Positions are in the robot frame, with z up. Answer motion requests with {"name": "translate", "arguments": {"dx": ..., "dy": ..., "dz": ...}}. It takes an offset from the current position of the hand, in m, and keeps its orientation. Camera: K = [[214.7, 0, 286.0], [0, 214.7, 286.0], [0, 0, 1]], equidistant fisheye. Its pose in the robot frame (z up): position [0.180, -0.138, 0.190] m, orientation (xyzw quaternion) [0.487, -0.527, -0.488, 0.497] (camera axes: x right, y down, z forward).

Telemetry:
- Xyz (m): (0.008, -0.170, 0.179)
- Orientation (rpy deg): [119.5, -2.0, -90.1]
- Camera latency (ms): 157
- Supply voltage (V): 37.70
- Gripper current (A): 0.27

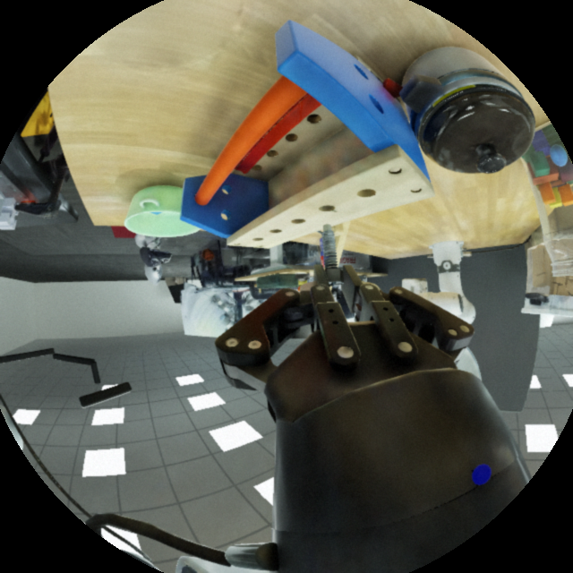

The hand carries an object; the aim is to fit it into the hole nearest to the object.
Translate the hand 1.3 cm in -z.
{"name": "translate", "arguments": {"dx": 0.000, "dy": 0.000, "dz": -0.013}}
